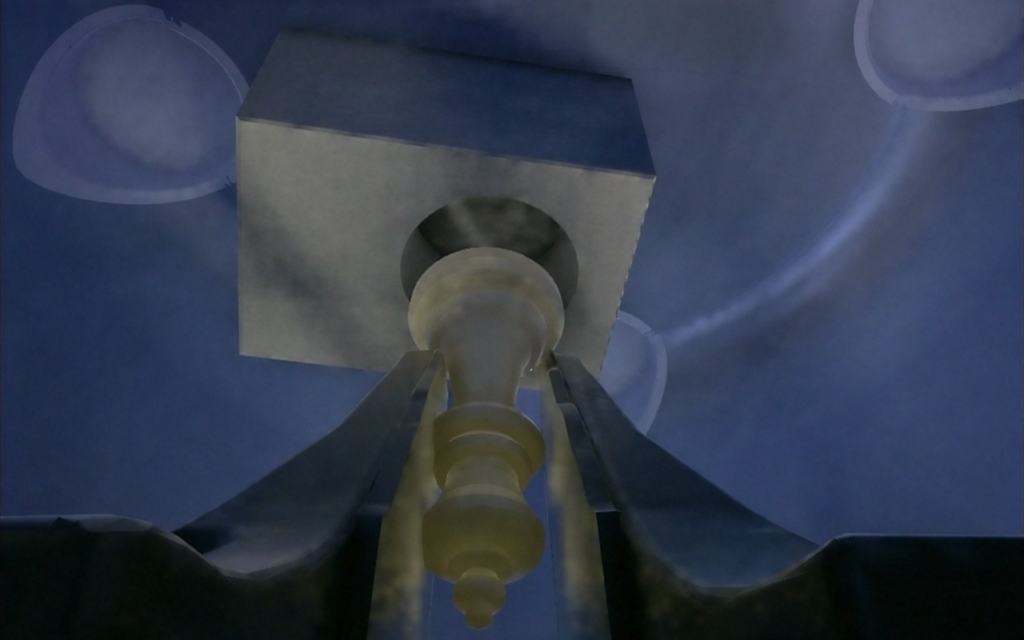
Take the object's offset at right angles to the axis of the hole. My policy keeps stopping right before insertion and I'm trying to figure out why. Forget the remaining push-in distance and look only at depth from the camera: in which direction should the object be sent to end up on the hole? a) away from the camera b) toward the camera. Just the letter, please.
b
